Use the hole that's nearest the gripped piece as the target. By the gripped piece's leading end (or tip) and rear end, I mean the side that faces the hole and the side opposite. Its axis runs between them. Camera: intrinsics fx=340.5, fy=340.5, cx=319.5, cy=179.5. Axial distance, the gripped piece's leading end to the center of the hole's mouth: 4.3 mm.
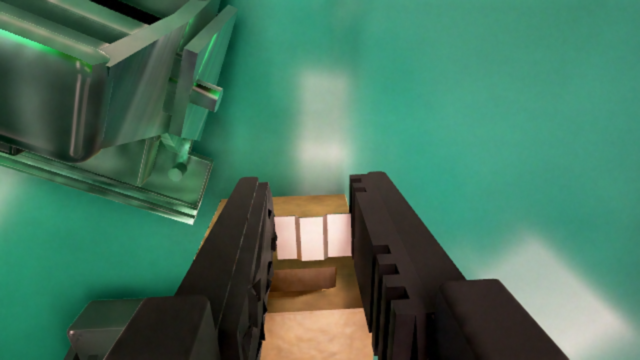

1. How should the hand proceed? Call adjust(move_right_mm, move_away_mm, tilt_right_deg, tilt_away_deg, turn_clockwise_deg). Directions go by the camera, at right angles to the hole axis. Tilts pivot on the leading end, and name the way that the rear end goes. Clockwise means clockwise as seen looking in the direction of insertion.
adjust(-7.0, -2.8, 0, -2, 0)
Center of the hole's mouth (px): [284, 283]
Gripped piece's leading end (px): [316, 256]
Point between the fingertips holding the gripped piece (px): [314, 210]
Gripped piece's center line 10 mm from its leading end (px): [314, 214]
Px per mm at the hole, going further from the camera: 3.3
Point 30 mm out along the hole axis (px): [273, 147]
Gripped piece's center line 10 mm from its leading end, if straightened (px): [314, 215]
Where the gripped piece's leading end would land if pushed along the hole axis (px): [316, 272]
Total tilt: 2°
